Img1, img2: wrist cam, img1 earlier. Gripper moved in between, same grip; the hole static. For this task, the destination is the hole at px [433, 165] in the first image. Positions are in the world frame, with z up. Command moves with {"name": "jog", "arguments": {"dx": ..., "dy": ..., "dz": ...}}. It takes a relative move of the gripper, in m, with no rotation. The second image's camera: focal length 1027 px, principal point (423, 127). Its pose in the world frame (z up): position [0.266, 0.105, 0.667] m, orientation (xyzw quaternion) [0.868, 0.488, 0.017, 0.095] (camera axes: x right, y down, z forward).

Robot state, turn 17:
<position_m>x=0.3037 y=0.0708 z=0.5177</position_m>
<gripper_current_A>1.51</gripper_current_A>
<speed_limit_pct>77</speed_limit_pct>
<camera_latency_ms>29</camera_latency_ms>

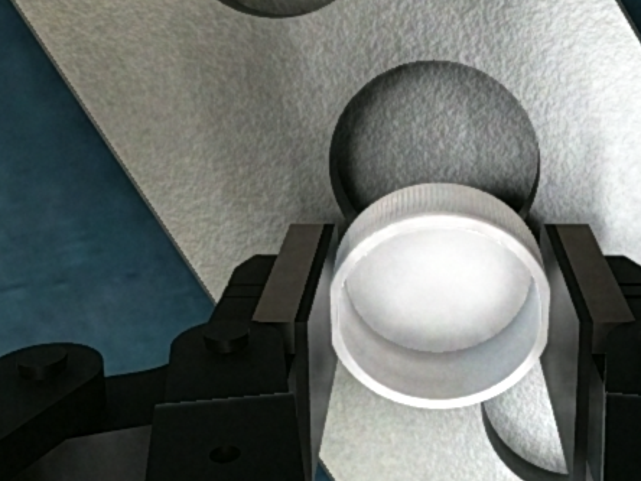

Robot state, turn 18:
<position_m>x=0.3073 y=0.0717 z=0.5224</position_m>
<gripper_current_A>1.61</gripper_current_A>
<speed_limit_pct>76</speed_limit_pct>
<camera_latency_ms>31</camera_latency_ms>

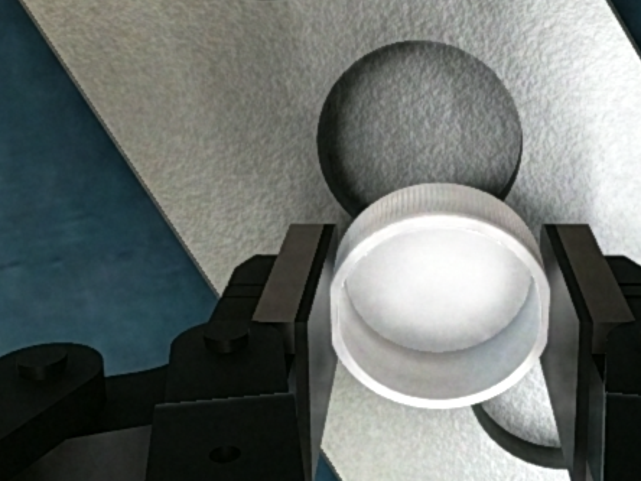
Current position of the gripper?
x=0.3073 y=0.0717 z=0.5224

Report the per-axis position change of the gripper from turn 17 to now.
x=0.0036 y=0.0009 z=0.0047
